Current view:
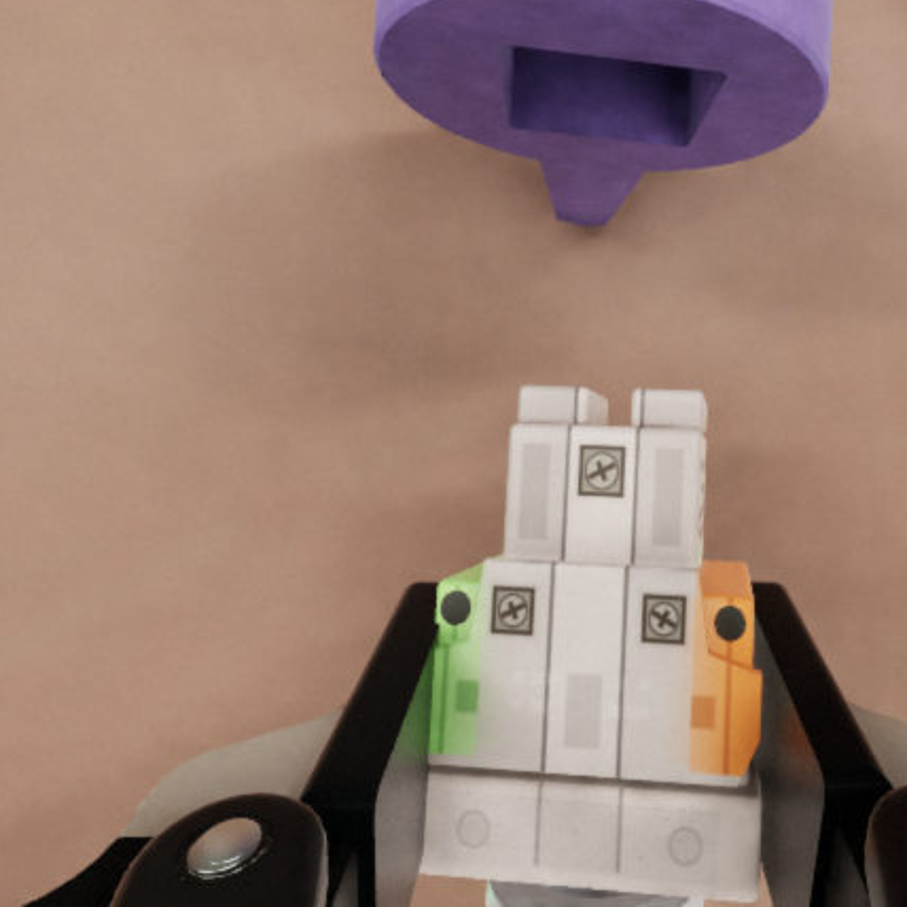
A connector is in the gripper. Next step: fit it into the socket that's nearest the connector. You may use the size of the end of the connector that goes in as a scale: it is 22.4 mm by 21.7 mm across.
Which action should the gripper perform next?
Tilt the connector's rear end 4° farther from the camera, pivoting on its leading end. Roll it 14° clockwise, as seen from its rear end. Shift the connector 3.2 mm left and 10.2 mm closer to the camera. Then push it straight in.
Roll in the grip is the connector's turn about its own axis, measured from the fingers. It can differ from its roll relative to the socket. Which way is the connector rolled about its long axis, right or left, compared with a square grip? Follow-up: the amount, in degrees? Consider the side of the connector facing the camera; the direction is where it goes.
Left, 12°
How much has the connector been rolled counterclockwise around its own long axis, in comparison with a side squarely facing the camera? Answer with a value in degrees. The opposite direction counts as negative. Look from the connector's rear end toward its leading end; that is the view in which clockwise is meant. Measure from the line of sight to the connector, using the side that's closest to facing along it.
+9
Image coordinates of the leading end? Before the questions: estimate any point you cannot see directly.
(619, 393)
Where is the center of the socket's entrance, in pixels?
(607, 103)
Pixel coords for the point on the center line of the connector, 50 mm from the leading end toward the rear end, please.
(601, 793)
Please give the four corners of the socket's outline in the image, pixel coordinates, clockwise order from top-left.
(497, 43), (729, 73), (687, 147), (509, 128)
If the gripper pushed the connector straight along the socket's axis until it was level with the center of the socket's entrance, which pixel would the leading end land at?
(631, 137)
